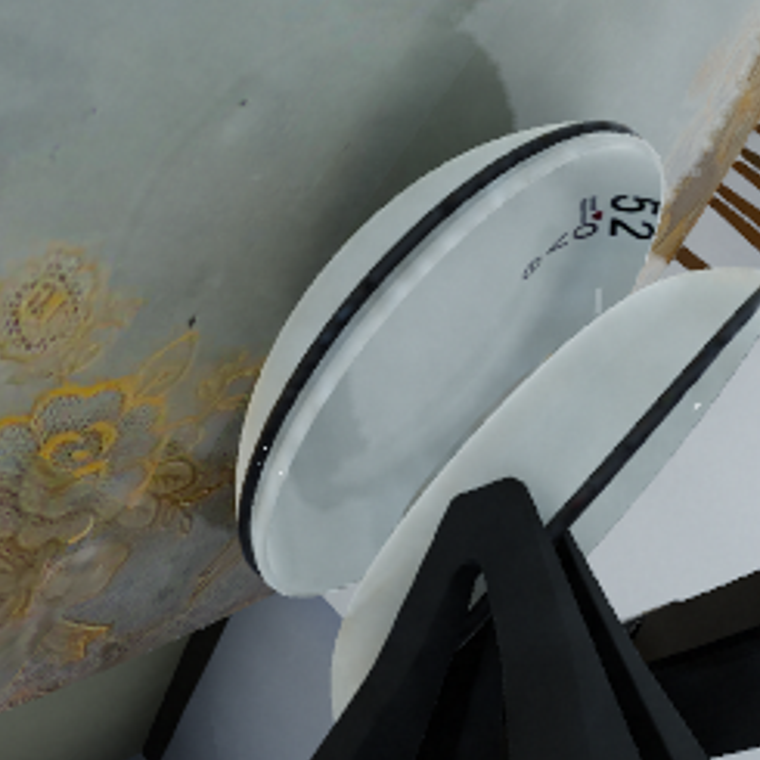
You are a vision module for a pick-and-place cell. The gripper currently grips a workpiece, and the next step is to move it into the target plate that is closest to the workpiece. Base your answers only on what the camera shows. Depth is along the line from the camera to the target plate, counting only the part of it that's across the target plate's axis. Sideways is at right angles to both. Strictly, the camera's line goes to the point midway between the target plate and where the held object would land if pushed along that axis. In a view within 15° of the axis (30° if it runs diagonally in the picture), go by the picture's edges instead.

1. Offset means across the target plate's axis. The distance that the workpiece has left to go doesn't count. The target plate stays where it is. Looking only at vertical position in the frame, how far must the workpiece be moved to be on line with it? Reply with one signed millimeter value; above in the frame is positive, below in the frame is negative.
+14.8 mm

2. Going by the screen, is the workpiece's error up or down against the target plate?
The error is down on the screen.

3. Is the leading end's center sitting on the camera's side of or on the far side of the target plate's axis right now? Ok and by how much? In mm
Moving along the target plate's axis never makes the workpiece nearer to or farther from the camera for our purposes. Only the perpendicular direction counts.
Can't tell exactly from this view: somewhere between 14.0 mm to the camera's side and 0.0 mm. I'd look again from closer, or from another side.

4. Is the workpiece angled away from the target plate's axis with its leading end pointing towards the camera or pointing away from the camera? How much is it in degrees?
0°

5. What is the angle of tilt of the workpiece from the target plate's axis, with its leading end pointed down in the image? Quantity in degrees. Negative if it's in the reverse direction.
0

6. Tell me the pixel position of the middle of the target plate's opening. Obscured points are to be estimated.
[492, 390]

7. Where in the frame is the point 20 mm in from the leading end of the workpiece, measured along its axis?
[549, 504]

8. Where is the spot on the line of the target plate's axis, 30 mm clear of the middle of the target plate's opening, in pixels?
[564, 451]

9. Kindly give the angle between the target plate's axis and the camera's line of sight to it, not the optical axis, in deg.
73°

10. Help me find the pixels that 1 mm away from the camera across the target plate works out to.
0.9

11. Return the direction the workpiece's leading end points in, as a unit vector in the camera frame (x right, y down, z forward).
[-0.72, -0.59, 0.36]

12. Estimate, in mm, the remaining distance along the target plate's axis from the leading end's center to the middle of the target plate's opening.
18.5 mm

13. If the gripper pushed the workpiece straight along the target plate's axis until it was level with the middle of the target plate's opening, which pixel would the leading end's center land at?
[453, 420]

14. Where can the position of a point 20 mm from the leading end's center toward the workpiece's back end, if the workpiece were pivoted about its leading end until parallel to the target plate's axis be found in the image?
[549, 504]

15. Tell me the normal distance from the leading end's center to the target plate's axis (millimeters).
18.1 mm
